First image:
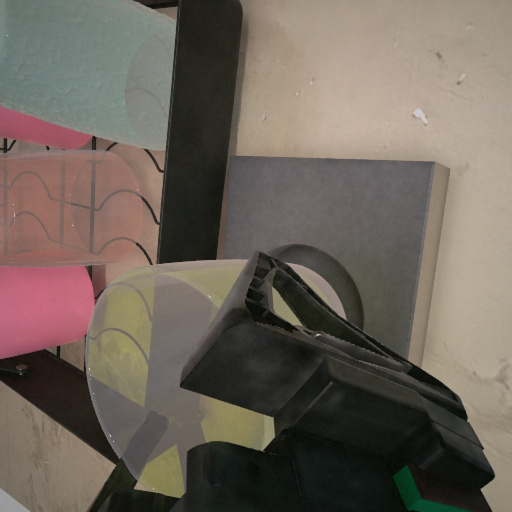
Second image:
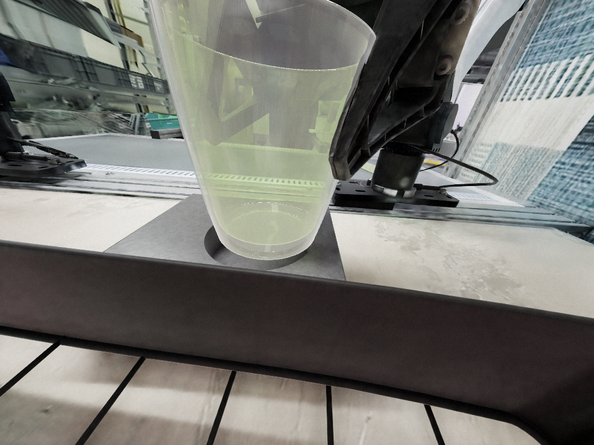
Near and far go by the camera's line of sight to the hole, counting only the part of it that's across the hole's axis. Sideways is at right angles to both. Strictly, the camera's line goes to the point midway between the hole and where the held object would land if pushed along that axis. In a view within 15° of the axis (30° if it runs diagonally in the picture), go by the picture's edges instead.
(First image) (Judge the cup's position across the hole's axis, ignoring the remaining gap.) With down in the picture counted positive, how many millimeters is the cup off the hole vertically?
3.3 mm

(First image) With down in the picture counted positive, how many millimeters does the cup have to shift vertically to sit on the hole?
-3.3 mm

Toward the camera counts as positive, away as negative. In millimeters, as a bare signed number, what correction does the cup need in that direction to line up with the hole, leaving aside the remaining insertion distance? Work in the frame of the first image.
3.8
